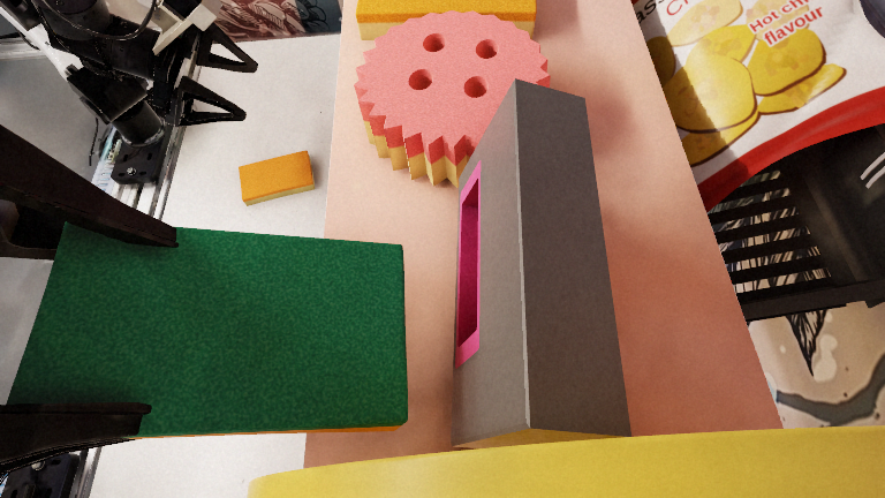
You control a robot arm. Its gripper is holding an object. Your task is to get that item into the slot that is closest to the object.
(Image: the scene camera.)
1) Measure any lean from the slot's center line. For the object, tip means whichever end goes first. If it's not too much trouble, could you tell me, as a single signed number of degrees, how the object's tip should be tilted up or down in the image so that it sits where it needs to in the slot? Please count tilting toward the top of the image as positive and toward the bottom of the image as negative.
-6°
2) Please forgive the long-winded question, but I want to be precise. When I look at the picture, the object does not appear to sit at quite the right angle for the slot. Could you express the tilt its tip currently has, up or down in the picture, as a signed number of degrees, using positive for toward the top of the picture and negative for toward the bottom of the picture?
+6°
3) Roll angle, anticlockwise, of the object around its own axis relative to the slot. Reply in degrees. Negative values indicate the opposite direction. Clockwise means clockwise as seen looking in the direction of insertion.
-1
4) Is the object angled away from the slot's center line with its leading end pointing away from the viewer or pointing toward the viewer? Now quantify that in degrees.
Away, 4°
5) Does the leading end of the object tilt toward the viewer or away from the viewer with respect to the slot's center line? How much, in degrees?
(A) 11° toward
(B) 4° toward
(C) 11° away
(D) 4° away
D
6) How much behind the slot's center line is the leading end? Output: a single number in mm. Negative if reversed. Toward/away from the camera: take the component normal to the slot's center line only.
-3.7
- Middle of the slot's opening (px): (468, 259)
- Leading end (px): (400, 334)
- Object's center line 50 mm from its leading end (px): (262, 332)
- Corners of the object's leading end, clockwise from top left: (404, 244), (409, 425), (395, 430), (393, 264)
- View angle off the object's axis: 77°
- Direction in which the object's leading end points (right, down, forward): [0.95, 0.08, 0.30]
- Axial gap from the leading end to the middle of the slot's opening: 24.0 mm
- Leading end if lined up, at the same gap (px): (412, 249)
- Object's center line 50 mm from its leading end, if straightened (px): (265, 317)
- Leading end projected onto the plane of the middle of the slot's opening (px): (459, 342)
